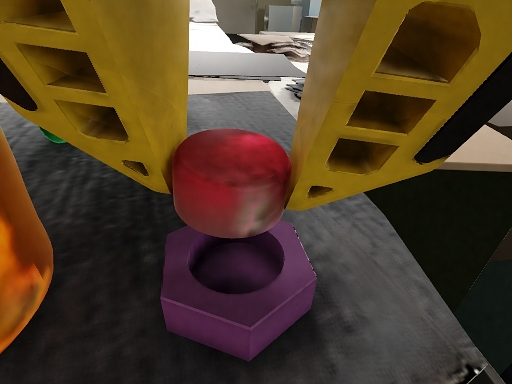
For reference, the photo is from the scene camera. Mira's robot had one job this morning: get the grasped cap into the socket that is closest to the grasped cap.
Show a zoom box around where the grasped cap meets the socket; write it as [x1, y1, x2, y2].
[90, 80, 350, 340]
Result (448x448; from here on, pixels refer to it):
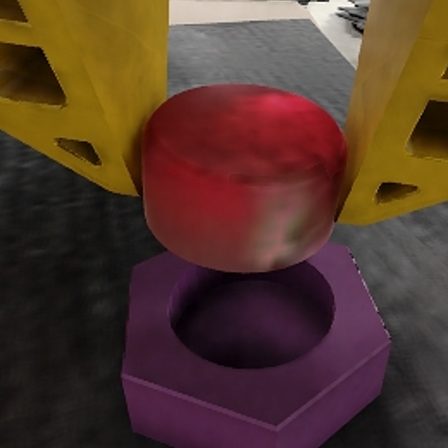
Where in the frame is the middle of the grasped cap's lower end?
(241, 210)
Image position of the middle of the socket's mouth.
(252, 299)
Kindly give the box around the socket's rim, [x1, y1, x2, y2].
[167, 247, 334, 369]
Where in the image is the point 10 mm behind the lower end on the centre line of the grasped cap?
(245, 161)
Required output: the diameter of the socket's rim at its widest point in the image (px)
168
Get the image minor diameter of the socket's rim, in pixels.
121
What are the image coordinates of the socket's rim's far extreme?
(251, 247)
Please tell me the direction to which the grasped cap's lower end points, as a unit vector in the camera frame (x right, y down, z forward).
[-0.13, 0.80, 0.58]
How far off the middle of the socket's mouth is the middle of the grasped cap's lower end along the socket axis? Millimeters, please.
24.7 mm
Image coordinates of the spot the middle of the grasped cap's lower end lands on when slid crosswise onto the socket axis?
(252, 200)
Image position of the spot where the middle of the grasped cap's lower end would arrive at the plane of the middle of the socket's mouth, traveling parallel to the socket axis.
(242, 311)
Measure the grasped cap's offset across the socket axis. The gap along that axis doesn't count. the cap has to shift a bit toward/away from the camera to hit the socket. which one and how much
away, 3.2 mm
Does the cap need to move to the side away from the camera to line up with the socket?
Yes
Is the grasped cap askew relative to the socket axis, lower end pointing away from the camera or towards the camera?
Away
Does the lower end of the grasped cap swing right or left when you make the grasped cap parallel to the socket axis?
Right
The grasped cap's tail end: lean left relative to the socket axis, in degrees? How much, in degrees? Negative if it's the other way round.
-5
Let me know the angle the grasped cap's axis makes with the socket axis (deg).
6
